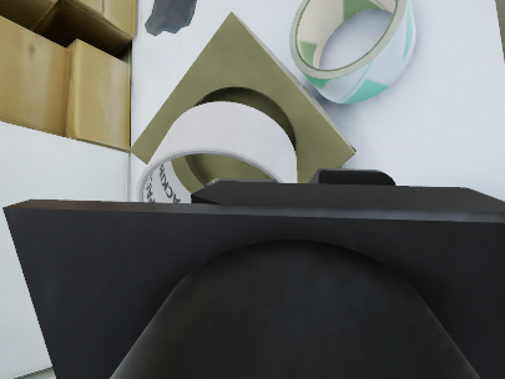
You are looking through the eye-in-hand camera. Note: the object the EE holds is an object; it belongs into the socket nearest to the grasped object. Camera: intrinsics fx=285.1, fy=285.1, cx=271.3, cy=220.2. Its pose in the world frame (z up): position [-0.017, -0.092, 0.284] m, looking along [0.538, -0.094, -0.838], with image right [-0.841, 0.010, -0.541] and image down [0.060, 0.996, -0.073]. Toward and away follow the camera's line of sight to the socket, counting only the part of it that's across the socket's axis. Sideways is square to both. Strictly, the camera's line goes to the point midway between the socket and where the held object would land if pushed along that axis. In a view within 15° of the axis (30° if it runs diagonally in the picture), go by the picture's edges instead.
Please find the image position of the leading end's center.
(231, 166)
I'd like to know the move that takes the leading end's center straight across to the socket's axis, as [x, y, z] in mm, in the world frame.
[-0.3, -0.7, 0.4]
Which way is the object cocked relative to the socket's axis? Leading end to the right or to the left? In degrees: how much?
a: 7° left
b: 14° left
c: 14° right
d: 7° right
a
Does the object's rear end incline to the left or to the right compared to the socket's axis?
Right
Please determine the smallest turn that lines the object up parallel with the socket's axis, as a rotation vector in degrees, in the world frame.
[12, 0, 7]
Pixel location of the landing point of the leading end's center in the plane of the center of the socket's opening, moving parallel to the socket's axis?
(239, 150)
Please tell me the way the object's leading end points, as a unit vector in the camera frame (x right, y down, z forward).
[0.05, -0.71, 0.70]
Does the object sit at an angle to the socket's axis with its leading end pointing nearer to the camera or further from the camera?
Nearer
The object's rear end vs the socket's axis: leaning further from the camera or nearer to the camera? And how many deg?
Further, 12°
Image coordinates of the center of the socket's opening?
(239, 149)
